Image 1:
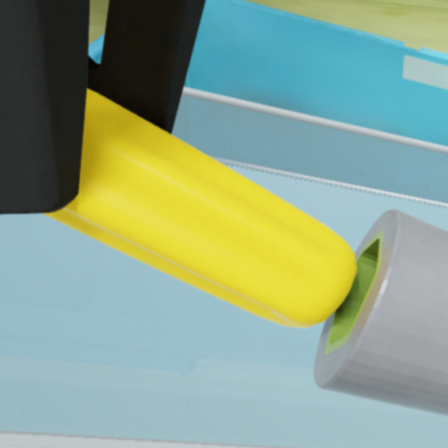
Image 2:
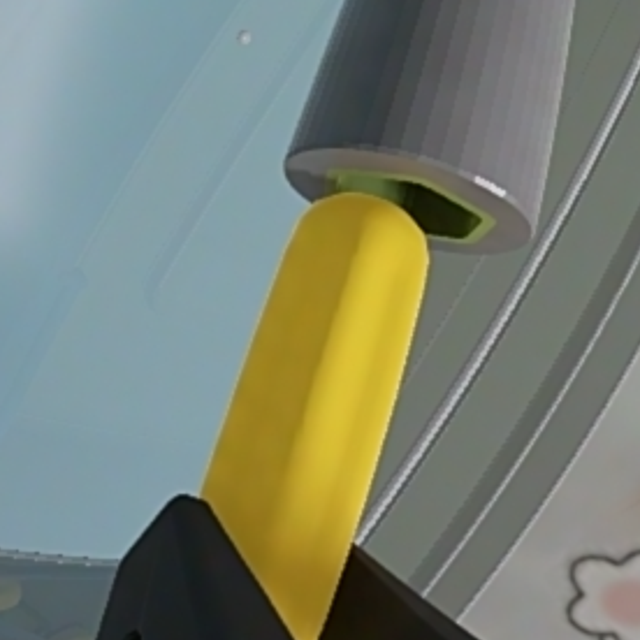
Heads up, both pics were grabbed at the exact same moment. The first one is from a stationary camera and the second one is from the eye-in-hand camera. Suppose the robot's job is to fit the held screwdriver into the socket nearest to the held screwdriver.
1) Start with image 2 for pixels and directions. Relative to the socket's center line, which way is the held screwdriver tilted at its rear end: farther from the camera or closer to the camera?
Closer
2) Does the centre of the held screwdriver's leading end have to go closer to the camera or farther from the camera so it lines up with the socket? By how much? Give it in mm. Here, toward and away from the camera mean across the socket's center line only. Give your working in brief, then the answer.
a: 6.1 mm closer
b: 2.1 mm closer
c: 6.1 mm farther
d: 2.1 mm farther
Image 2: leading end at [371, 210], socket at [405, 209]
Image 1: leading end at [342, 295], socket at [355, 289]
Let g be the gap along the axis, d the offset away from image 2's camera, and s the offset to the right in image 2
s ≈ -4.0 mm
In image 2 it looks 1.4 mm out along the axis: 0.95 g + 0.31 d + 0.01 s = 1.4
In image 1 it looks 1.6 mm across the axis (down is positive): 0.99 d + 0.13 s = 1.6
Solving: g = 0.8 mm, d = 2.1 mm
Answer: b
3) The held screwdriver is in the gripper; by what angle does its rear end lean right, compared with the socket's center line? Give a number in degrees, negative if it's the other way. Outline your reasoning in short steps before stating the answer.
Leading end at [371, 210]
30 mm back along its center line: [299, 442]
If it were straight, that would be at [299, 442]
The difference has a component of 0.8 px right
At about 8.77 px/mm, that's 0.8 / 8.77 = 0.1 mm
Its rear end leans asin(0.1 / 30) = 0° that way
Answer: 0
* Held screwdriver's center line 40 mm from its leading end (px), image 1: [115, 174]
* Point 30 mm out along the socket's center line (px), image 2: [334, 447]
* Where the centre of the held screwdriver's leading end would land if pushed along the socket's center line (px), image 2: [373, 205]
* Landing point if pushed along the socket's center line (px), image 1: [346, 296]
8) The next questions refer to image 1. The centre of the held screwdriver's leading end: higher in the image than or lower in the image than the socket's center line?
Lower
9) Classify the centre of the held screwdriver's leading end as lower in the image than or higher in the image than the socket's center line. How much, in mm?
Lower, 1.6 mm
